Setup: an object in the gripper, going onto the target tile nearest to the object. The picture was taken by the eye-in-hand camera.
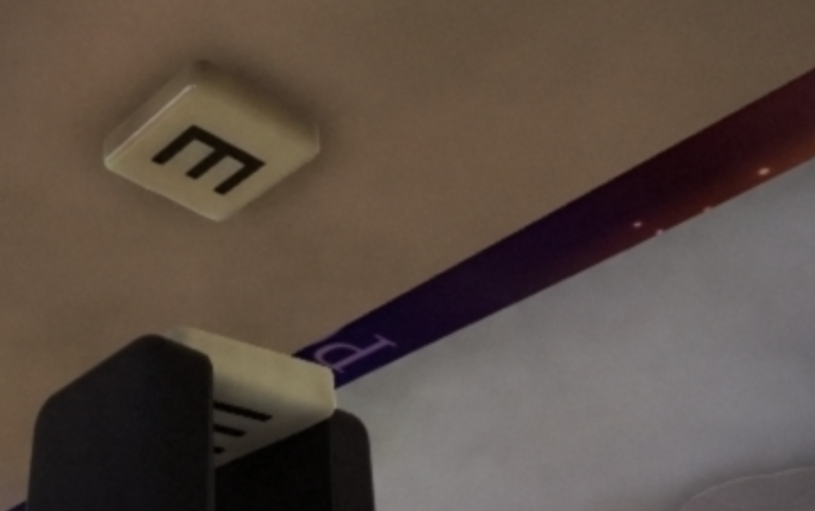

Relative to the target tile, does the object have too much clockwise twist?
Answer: No.
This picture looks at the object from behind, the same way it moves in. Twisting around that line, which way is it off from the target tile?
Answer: Counterclockwise.
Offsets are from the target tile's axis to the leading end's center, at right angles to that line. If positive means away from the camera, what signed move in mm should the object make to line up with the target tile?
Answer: -3 mm
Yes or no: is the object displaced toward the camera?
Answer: No
